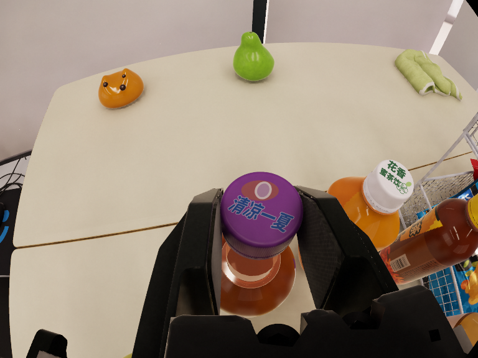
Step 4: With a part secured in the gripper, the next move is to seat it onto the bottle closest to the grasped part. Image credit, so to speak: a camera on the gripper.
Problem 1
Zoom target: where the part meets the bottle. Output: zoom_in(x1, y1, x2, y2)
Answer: zoom_in(200, 160, 340, 300)
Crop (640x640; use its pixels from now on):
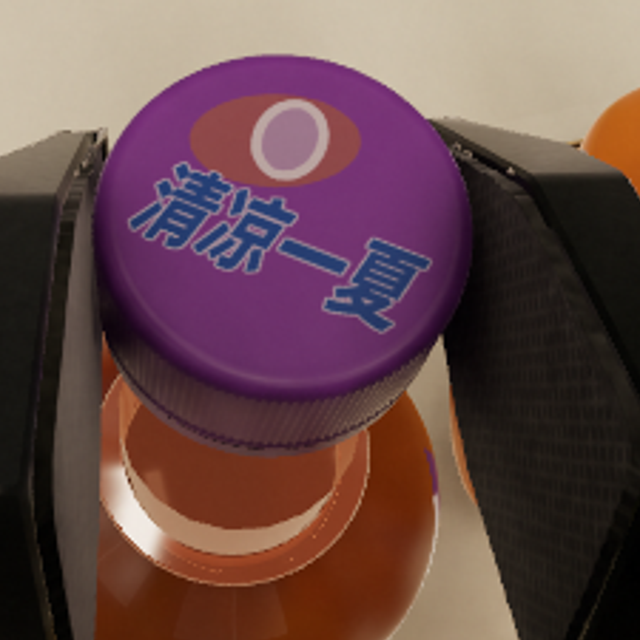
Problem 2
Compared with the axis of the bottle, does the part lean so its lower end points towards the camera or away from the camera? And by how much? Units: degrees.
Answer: 0°
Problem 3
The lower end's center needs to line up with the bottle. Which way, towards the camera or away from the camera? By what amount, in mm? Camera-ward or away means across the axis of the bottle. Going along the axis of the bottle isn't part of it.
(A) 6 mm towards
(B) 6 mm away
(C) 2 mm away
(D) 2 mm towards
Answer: A
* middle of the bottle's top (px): (239, 411)
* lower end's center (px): (266, 297)
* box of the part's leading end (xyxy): [100, 152, 429, 457]
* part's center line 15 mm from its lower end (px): (283, 226)
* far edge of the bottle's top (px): (261, 300)
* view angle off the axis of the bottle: 16°
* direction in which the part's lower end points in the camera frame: [-0.01, 0.53, 0.85]
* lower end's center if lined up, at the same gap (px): (249, 360)
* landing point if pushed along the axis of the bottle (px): (255, 355)
